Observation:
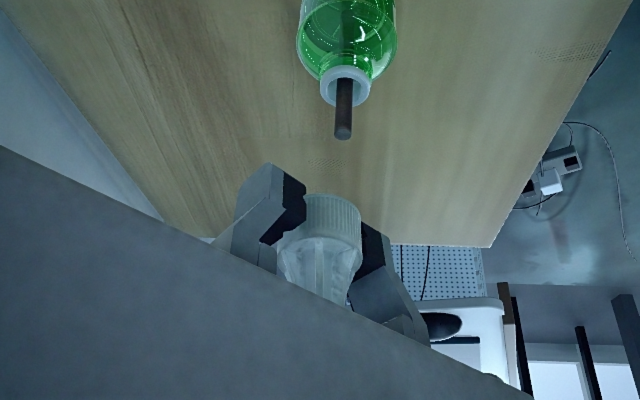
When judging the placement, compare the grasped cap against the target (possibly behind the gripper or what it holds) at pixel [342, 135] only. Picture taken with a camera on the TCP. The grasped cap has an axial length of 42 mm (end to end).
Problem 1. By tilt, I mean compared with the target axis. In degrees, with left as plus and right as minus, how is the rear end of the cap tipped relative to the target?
-3.8°

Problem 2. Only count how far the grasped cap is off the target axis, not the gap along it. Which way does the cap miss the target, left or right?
left

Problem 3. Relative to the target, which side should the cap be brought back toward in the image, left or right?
Right

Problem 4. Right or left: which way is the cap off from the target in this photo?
It's off to the left.

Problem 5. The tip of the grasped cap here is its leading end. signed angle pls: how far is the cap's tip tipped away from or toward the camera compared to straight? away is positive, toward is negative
+10.5°

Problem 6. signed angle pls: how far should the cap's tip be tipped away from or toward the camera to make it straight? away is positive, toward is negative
-10.5°
